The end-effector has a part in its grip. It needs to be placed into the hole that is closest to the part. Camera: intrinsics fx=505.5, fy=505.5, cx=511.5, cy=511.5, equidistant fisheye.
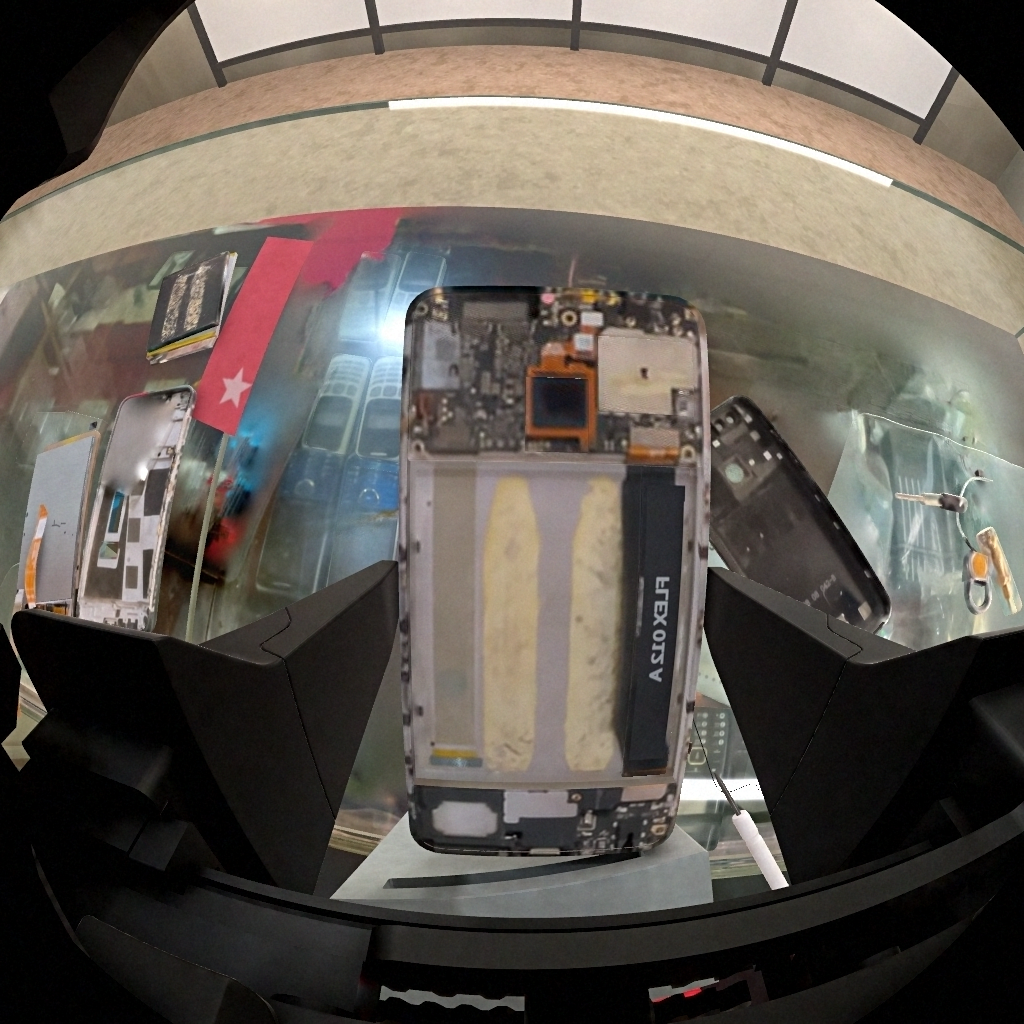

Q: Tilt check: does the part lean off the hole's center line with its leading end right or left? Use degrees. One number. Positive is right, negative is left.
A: -8
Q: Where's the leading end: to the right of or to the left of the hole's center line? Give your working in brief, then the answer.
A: Leading end at [541, 850], hole at [512, 874]
Gap along the axis ≈ 6.4 mm
Pushed straight in, it lands at [545, 871]
Its miss has a component of 32.4 px right
Scale that way ≈ 3.79 px/mm
Offset = 32.4 / 3.79 = 8.5 mm
Answer: right
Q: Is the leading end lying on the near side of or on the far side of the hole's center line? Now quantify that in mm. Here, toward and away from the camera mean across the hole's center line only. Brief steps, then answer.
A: Leading end at [541, 850], hole at [512, 874]
Gap along the axis ≈ 6.4 mm
Pushed straight in, it lands at [545, 871]
Its miss has a component of 1.4 px to the near side
Scale that way ≈ 1.32 px/mm
Offset = 1.4 / 1.32 = 1.1 mm
Answer: near side, 1.1 mm
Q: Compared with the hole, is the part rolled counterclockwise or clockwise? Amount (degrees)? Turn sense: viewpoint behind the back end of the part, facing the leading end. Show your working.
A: Across its leading end, its midline runs from [425, 846] to [654, 844]
Matched to the hole, that would run from [425, 847] to [654, 843]
So it's rolled about 1° clockwise
Answer: clockwise, 1°
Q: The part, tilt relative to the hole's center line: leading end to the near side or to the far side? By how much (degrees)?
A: far side, 21°
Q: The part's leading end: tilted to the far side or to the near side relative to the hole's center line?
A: far side
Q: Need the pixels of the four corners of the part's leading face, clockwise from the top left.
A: [427, 839], [652, 837], [657, 850], [424, 852]
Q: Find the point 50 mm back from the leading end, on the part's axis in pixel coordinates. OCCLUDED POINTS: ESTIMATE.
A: [549, 681]
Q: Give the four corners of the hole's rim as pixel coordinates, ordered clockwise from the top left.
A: [388, 878], [639, 846], [645, 855], [381, 888]
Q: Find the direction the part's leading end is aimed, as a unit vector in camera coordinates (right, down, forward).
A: [-0.02, 1.00, 0.02]
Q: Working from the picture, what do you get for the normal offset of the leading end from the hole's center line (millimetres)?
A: 8.6 mm
